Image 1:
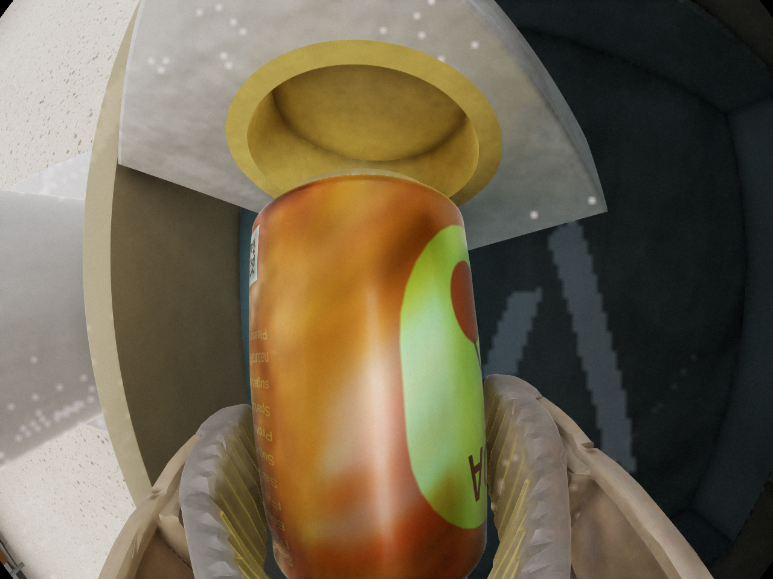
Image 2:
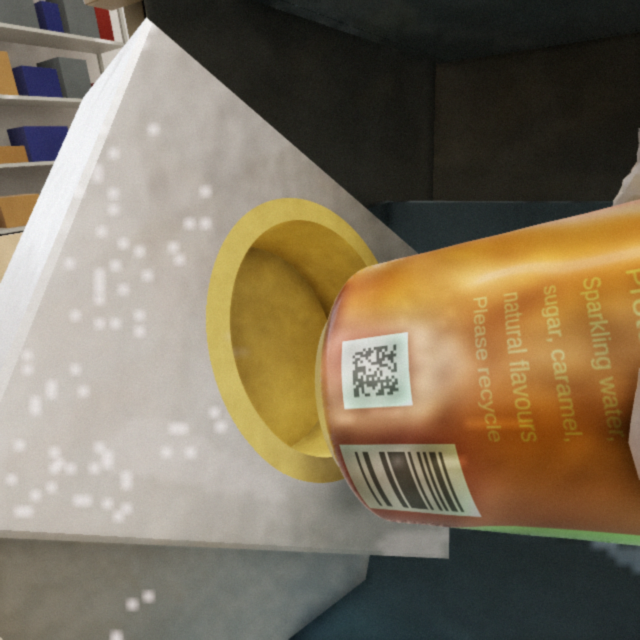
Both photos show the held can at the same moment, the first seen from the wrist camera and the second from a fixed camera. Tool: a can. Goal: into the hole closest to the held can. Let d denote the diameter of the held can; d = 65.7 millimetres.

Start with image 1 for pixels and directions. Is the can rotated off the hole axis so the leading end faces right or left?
left
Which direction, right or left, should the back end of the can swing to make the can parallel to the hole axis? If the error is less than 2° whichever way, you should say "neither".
left
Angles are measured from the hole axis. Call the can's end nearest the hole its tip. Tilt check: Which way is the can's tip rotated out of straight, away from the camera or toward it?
The tip is rotated 3° toward the camera.
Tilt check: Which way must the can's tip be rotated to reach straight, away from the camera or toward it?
The tip must be rotated 3° away from the camera.
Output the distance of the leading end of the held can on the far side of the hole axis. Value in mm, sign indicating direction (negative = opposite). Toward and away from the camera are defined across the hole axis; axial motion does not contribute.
+17
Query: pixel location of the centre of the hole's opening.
(360, 159)
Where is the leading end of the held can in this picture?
(356, 208)
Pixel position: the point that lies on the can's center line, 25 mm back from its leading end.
(360, 283)
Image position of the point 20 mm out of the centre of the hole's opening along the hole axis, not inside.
(353, 218)
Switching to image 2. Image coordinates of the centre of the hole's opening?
(326, 334)
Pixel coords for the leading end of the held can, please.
(363, 389)
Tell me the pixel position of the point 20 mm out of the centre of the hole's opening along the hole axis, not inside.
(385, 322)
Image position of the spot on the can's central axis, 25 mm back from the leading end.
(452, 382)
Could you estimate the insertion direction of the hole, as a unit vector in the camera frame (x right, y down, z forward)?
[-0.73, 0.18, 0.66]
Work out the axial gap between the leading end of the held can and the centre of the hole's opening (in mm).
7
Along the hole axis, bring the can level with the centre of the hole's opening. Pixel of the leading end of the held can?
(344, 391)
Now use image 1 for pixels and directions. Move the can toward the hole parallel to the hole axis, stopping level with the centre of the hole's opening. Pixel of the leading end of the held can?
(359, 191)
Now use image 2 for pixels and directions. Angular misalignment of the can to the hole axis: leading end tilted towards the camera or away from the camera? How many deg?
8° towards
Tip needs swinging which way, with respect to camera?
Away from the camera.
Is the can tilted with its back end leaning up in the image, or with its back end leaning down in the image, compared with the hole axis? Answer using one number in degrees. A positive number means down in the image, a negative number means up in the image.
+1
